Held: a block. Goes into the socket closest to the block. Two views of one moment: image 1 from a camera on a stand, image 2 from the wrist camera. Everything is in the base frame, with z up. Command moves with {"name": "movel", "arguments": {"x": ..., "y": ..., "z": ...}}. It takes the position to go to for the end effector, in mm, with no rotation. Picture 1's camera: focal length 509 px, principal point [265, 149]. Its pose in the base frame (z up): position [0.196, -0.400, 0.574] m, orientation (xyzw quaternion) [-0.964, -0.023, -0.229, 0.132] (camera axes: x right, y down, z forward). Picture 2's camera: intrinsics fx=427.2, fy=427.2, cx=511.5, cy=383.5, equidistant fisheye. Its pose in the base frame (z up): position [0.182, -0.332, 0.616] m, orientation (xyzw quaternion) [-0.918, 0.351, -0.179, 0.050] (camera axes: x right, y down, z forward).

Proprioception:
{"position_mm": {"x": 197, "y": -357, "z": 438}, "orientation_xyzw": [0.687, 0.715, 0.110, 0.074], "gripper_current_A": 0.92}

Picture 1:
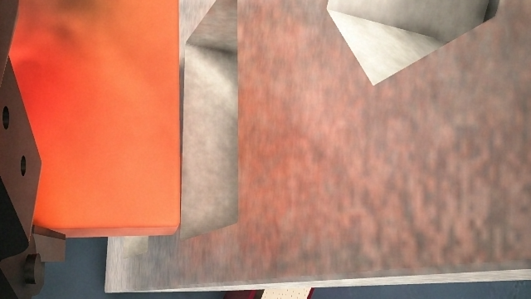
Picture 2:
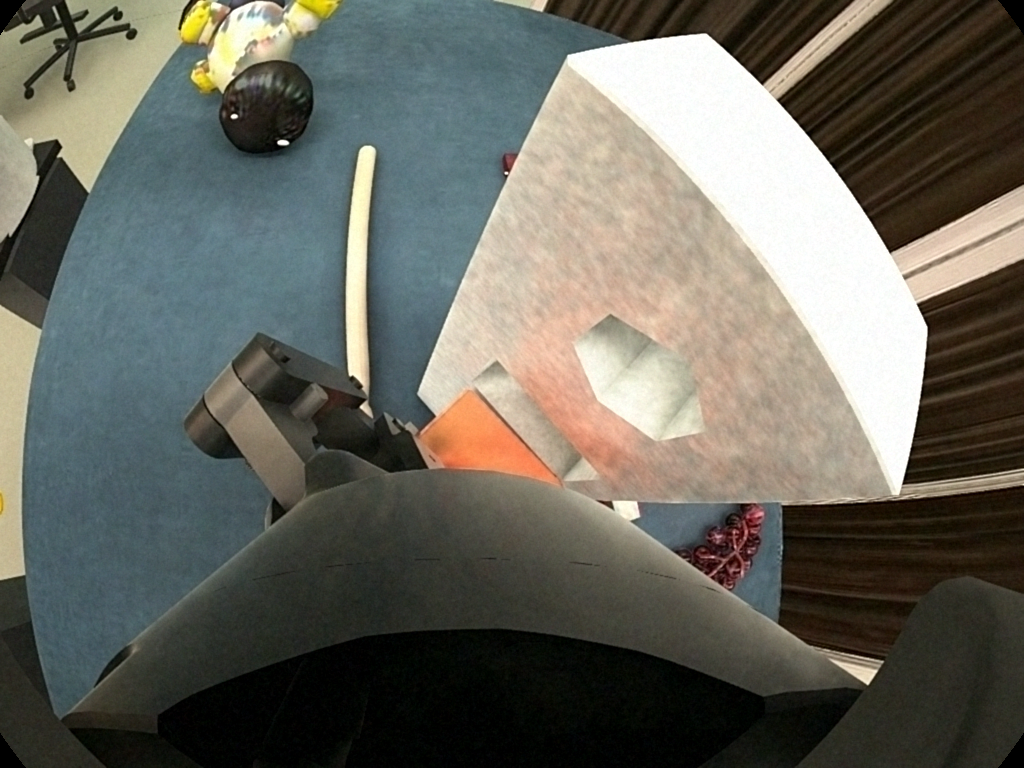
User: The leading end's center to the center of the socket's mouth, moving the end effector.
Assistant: {"name": "movel", "arguments": {"x": 203, "y": -357, "z": 443}}
